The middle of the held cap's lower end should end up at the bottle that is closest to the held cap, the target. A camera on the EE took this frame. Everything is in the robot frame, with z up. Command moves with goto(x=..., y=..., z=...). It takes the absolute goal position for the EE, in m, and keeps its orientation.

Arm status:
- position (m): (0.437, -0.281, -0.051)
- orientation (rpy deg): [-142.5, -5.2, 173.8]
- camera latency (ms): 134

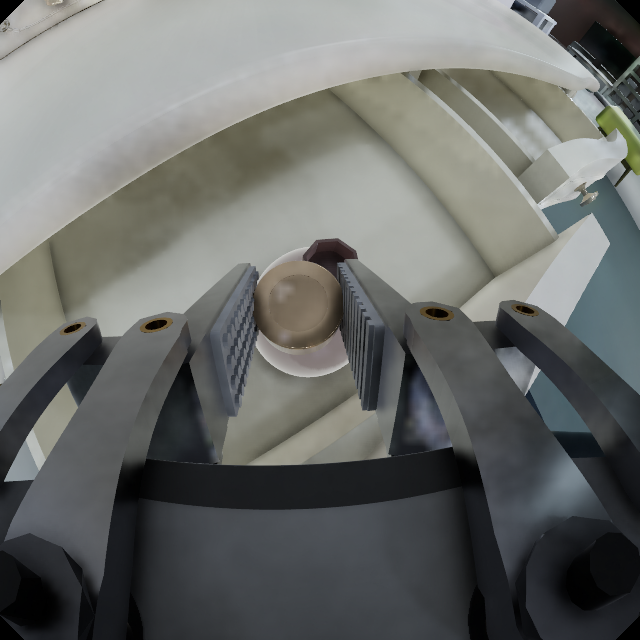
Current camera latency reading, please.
134 ms

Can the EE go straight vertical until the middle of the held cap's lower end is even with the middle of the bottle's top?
goto(x=0.437, y=-0.281, z=-0.055)
